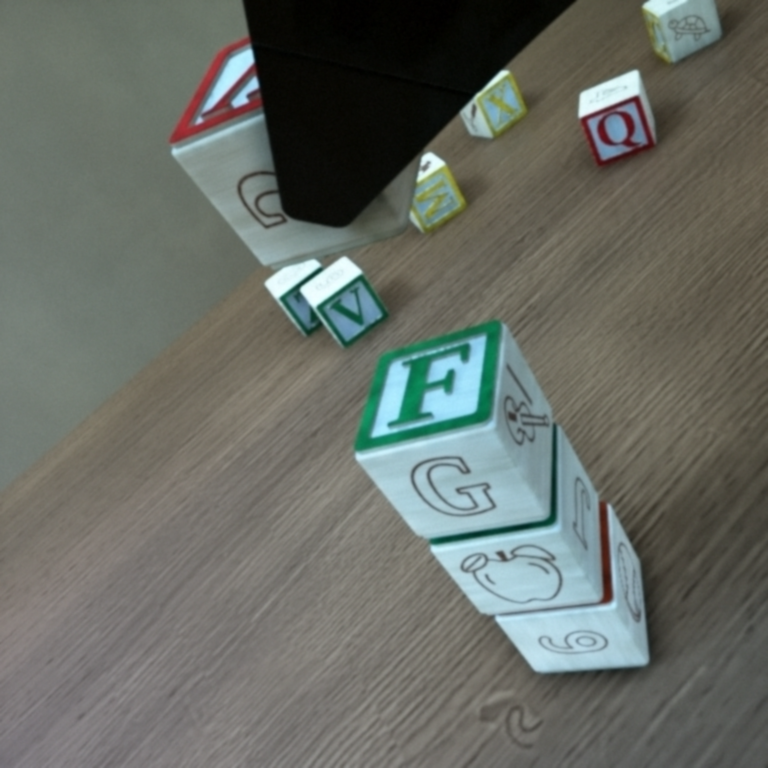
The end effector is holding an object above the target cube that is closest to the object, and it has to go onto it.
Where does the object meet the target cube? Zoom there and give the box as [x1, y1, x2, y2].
[110, 130, 570, 590]
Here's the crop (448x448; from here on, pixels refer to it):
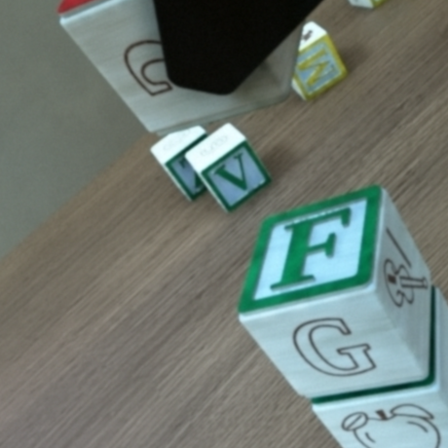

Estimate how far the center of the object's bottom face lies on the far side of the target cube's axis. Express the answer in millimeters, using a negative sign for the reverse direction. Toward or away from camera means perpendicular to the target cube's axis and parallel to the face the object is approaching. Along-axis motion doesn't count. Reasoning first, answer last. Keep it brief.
Bottom at [233, 69], target cube at [310, 246]
Gap along the axis ≈ 34.1 mm
Pushed straight on, it lands at [312, 196]
Its miss has a component of 41.2 px away from the camera
Scale that way ≈ 2.56 px/mm
Offset = 41.2 / 2.56 = 16.1 mm
Final answer: 16.1

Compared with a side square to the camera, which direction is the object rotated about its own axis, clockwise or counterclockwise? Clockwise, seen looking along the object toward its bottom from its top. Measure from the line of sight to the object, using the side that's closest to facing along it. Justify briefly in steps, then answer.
Across its bottom, its midline runs from [173, 89] to [300, 48]
Square to the camera, that would run from [173, 111] to [296, 26]
So it's rolled about 31° clockwise
Final answer: clockwise

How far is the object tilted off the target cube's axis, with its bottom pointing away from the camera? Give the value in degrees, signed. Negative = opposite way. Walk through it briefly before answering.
If it were straight, the object would be seen about 71° from end-on
It's seen about 61° from end-on
Its top leans 71 - 61 = 10° toward the camera, so its bottom points away from the camera
Final answer: 10

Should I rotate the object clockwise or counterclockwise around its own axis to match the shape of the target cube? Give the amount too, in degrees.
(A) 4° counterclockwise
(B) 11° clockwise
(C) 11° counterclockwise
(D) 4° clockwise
A

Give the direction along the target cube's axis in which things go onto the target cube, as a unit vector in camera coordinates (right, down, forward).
[0.48, 0.69, 0.54]

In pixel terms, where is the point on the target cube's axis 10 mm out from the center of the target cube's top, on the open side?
[287, 211]

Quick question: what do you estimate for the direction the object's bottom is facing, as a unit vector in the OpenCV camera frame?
[0.46, 0.58, 0.67]

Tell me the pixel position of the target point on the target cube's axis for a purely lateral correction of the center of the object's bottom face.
[223, 113]
